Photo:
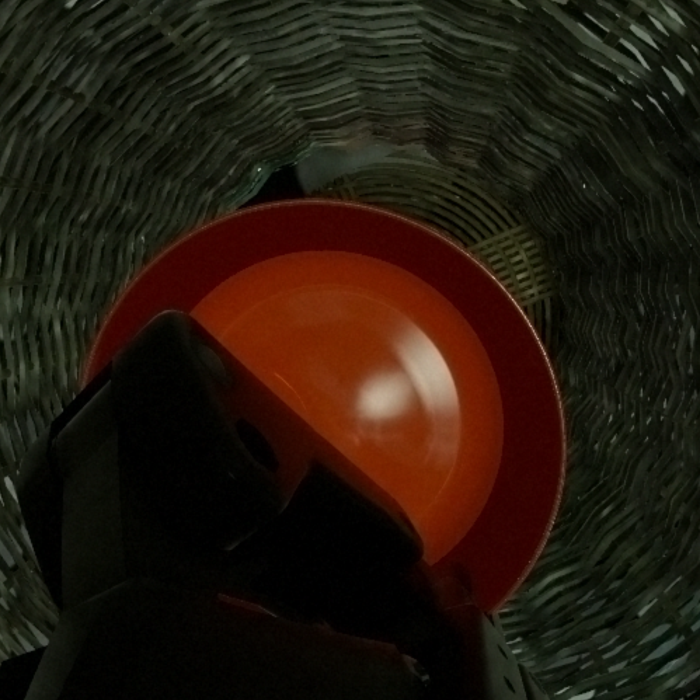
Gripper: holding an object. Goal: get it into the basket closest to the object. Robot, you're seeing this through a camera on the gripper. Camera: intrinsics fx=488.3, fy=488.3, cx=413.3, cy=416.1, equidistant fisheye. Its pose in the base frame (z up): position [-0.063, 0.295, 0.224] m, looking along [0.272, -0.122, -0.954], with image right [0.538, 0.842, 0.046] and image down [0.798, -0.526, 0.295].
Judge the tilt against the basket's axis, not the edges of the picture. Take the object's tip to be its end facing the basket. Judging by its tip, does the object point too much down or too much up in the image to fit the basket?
down
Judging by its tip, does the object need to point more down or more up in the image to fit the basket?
up
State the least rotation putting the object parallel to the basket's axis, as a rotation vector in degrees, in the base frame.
[4, 4, 0]
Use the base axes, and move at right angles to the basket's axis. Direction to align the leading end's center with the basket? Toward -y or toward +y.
+y
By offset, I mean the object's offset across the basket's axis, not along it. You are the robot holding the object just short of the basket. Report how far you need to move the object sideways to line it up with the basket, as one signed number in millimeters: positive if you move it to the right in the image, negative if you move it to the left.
+10 mm
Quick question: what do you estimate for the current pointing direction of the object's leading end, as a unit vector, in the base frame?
[0.06, -0.07, -1.00]
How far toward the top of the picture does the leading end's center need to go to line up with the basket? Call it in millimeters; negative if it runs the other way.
19
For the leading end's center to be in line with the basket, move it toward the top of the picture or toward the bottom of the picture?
Up
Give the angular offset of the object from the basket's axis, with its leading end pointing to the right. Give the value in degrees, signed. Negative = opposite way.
-2
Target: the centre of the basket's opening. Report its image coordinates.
x=361, y=351
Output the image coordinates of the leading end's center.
x=326, y=427
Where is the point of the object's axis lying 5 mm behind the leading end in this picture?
x=324, y=431
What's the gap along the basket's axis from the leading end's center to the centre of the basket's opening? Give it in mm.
Hard to tell when looking along the axis: roughly 13 to 31 mm. A look from the side would help.
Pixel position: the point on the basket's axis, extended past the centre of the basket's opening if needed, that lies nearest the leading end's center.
x=356, y=366
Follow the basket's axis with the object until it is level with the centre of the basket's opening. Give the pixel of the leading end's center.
x=335, y=404
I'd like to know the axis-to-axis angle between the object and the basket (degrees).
5 degrees
